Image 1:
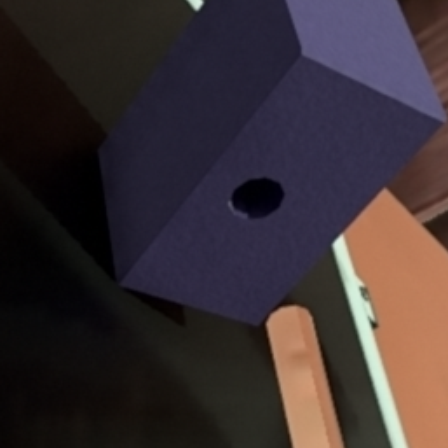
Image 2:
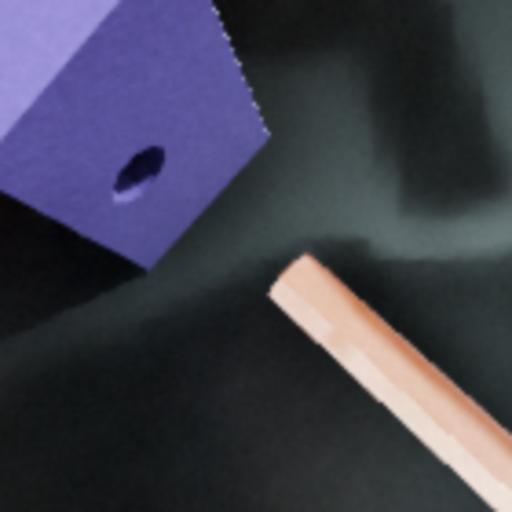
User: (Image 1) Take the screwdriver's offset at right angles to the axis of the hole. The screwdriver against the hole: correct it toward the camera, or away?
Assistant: toward the camera
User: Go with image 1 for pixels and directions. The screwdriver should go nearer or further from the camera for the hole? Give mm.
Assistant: Nearer, 4.1 mm.
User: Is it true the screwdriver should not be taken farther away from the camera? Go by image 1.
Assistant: Yes
